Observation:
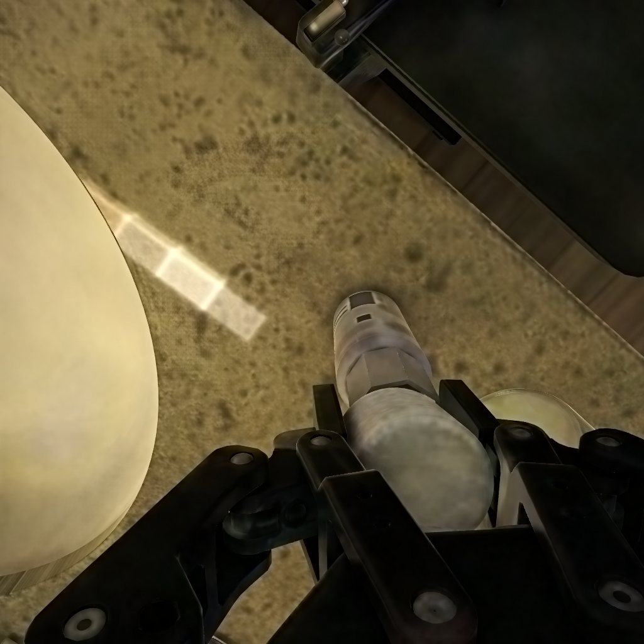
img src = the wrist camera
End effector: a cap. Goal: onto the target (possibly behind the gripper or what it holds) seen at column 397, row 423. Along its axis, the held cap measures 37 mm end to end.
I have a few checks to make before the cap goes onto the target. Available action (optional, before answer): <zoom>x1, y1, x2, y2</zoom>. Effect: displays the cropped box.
<zoom>230, 310, 530, 610</zoom>
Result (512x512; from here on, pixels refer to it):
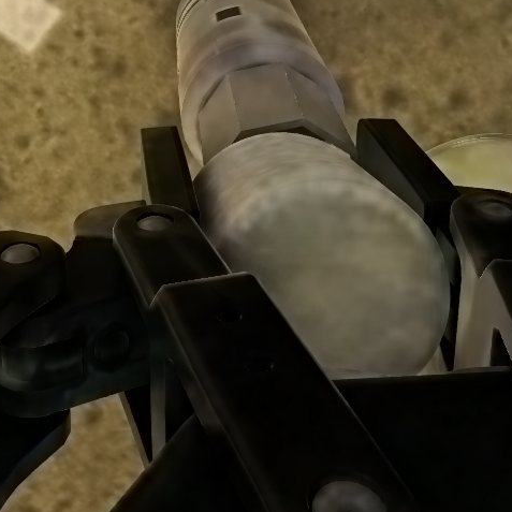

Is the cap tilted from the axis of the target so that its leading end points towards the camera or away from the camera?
away

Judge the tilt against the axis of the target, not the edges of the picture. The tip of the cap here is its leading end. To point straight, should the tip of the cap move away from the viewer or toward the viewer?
toward

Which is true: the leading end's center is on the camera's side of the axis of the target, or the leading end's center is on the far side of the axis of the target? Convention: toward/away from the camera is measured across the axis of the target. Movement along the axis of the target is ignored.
far side

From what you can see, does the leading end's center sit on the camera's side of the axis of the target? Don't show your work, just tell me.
no

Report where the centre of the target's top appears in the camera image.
(286, 194)

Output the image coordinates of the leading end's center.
(277, 225)

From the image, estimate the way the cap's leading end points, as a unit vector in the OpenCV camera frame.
[-0.05, -0.05, 1.00]

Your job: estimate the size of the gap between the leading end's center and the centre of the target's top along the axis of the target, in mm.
6.0

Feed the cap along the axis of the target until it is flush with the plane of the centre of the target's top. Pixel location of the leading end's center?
(273, 209)

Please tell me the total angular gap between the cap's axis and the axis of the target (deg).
13
